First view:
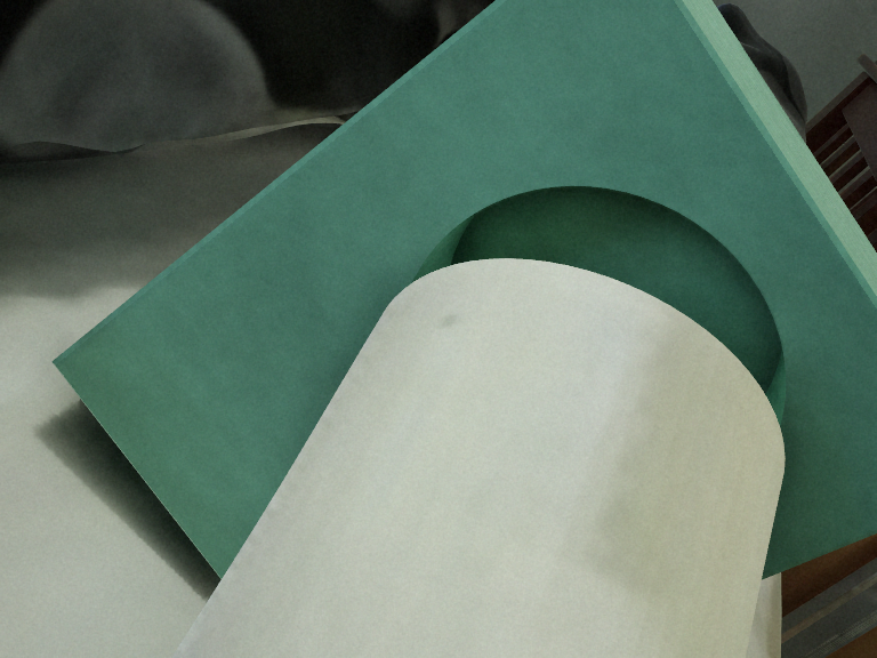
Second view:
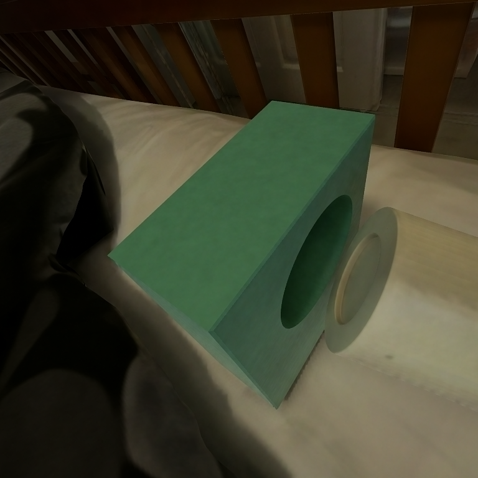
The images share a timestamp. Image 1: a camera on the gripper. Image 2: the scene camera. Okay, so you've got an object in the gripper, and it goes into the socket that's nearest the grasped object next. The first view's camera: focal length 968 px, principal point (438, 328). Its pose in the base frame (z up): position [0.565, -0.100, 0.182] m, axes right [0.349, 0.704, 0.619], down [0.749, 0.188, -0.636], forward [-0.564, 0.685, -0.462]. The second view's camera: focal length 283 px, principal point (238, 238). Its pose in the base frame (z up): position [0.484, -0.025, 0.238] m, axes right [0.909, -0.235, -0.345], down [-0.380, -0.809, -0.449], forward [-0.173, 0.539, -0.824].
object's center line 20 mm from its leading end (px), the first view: (520, 529)
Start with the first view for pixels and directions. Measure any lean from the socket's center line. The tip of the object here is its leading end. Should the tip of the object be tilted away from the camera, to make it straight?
Yes
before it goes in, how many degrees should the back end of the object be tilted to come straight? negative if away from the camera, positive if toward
+25°
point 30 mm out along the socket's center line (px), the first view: (539, 465)
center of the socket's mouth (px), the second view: (320, 264)
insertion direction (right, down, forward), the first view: [0.31, -0.34, 0.89]
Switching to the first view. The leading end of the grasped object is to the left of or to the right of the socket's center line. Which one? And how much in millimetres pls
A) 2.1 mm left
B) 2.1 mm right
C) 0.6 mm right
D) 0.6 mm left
C
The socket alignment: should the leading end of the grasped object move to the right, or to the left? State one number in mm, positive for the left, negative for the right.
0.6
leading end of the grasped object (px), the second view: (354, 277)
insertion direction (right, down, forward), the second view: [-0.77, -0.37, 0.52]
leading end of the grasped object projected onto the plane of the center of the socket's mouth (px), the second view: (320, 262)
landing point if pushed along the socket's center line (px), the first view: (583, 379)
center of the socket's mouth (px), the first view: (579, 378)
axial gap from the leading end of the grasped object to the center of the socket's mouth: 14.9 mm
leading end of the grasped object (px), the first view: (565, 419)
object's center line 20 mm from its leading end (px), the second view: (402, 296)
